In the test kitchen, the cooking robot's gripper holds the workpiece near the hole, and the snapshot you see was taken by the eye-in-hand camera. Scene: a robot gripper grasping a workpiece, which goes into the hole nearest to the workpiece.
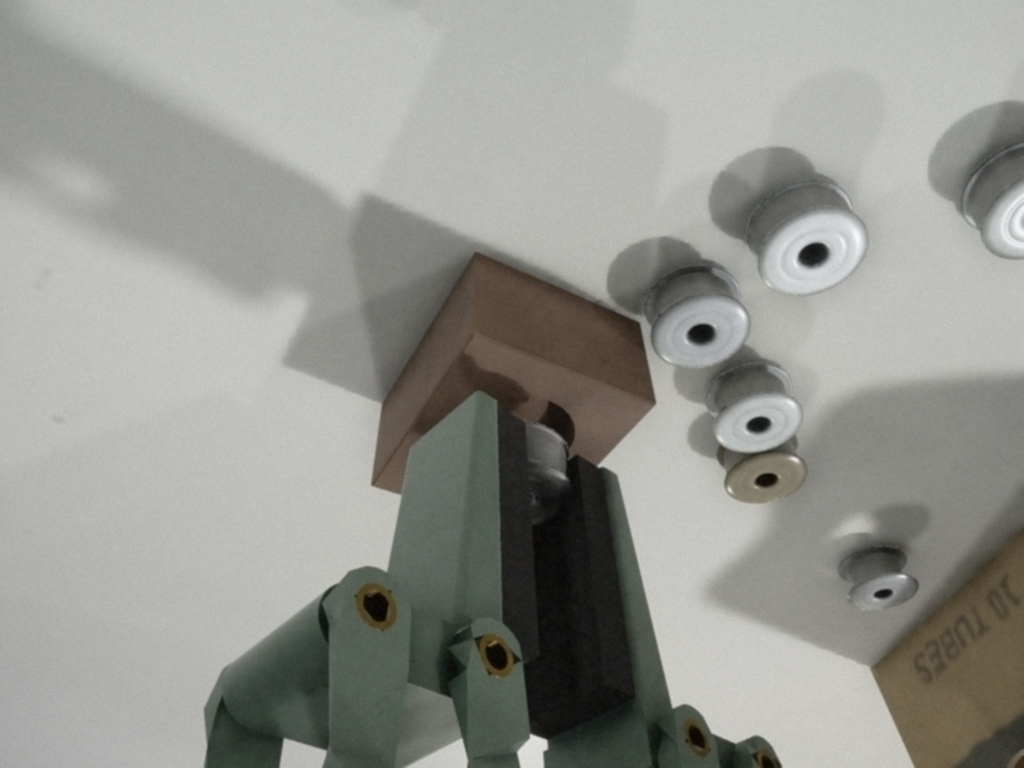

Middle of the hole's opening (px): [519, 434]
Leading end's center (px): [516, 453]
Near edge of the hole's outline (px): [518, 395]
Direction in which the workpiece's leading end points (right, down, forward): [-0.02, -0.70, 0.71]
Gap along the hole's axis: 8.5 mm
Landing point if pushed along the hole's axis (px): [515, 423]
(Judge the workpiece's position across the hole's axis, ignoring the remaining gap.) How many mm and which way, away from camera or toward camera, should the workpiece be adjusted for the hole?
3.6 mm away from the camera.
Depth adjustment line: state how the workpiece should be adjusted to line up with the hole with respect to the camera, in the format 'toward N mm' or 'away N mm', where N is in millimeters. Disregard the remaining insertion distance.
away 3.6 mm
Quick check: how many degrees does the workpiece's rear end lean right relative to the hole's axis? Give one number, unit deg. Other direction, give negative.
0
